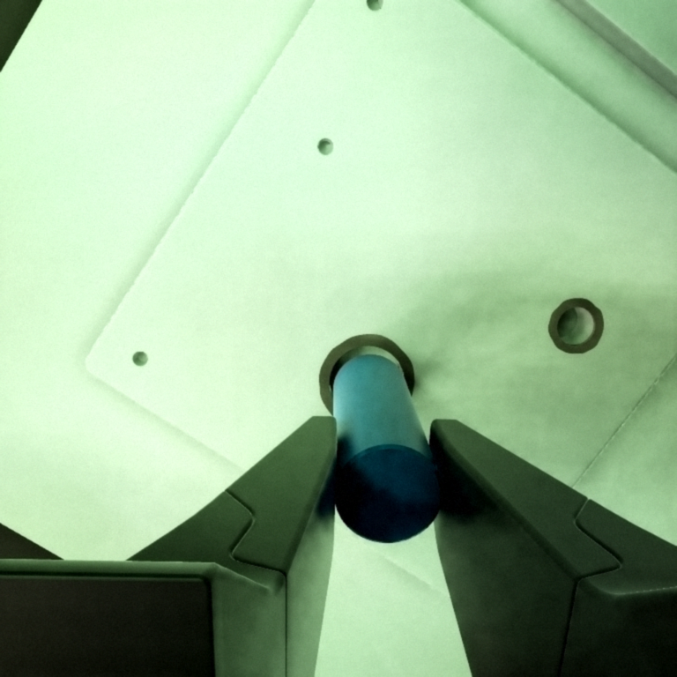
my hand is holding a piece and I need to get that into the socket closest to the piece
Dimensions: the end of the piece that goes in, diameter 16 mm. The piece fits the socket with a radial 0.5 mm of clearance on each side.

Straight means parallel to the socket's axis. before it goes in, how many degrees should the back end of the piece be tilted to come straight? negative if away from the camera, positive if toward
+2°
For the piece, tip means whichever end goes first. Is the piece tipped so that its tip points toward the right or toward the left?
Its tip points toward the right.
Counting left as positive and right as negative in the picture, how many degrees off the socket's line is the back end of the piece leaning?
3°
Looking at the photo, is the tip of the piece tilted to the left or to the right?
To the right.
